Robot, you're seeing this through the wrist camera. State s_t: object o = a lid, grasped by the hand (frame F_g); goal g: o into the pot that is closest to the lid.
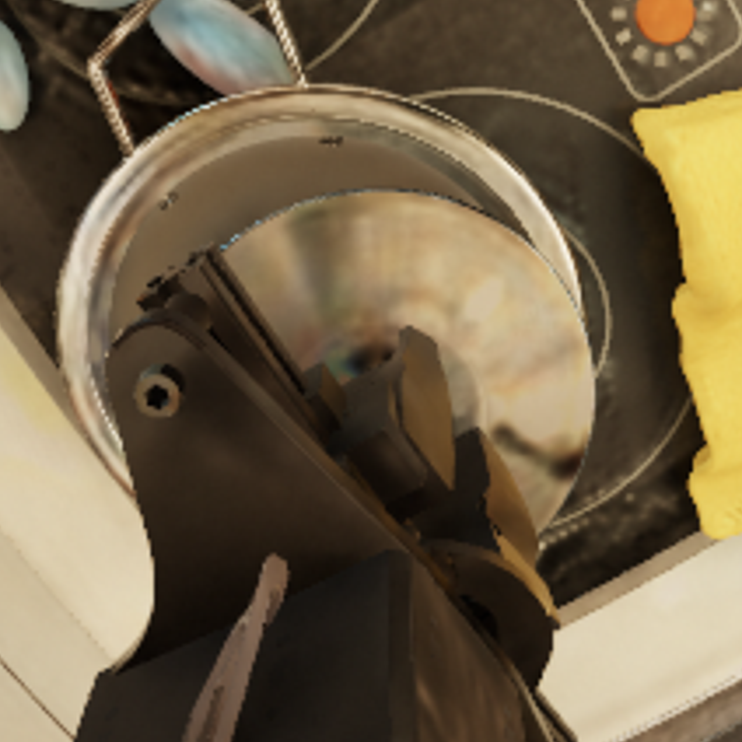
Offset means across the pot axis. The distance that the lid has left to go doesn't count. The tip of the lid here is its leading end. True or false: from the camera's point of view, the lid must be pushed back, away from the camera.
False
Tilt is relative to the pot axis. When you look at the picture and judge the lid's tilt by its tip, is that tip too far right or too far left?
The tip is too far left.
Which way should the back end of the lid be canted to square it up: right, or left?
It should be canted left.
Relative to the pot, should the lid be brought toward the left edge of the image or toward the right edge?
It should be brought toward the left edge.
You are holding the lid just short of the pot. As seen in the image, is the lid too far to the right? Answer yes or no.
Yes
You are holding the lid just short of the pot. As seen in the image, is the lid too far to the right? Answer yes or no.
Yes
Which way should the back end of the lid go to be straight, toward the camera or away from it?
Away from the camera, by 6.8°.
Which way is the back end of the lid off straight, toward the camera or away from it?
Toward the camera, by 6.8°.
